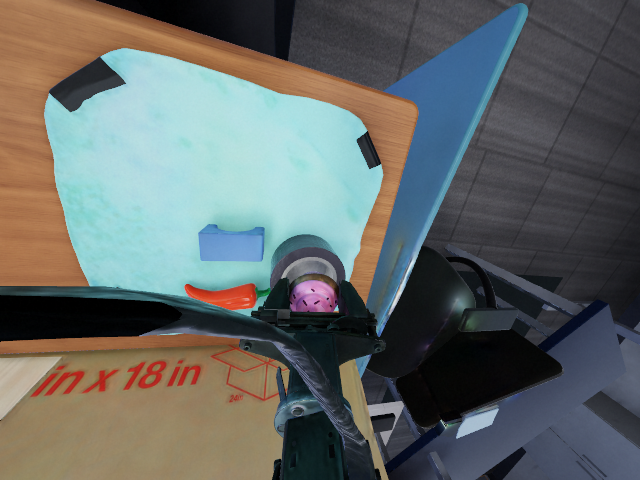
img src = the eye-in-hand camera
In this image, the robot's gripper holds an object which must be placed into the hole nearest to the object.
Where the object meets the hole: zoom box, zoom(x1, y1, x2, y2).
zoom(260, 220, 370, 330)
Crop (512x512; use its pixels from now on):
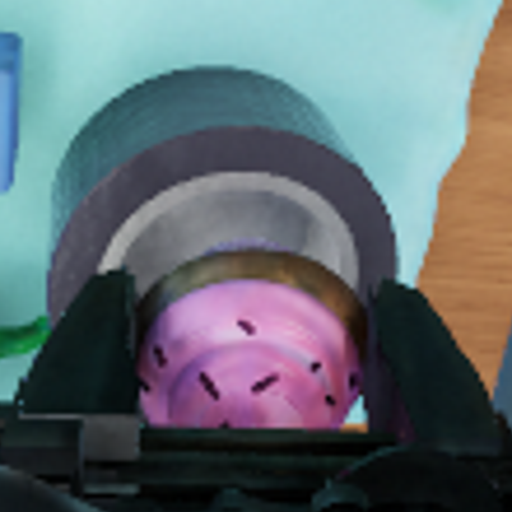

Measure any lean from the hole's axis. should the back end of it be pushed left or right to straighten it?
right

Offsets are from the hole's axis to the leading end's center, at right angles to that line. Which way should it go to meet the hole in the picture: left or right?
Left

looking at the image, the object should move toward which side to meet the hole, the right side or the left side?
the left side

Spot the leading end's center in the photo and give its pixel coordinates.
(247, 292)

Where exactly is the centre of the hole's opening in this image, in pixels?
(229, 290)

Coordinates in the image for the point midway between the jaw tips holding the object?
(249, 322)

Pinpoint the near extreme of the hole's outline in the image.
(199, 192)

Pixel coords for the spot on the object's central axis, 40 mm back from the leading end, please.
(249, 411)

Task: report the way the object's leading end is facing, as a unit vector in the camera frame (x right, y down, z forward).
[-0.04, -0.37, 0.93]

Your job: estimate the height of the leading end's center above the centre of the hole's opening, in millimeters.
2.6 mm

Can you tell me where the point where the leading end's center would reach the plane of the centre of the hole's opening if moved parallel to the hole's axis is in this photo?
(245, 286)

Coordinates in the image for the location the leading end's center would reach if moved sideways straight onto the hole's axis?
(231, 296)

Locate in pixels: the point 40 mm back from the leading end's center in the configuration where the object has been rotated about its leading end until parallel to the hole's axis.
(283, 407)
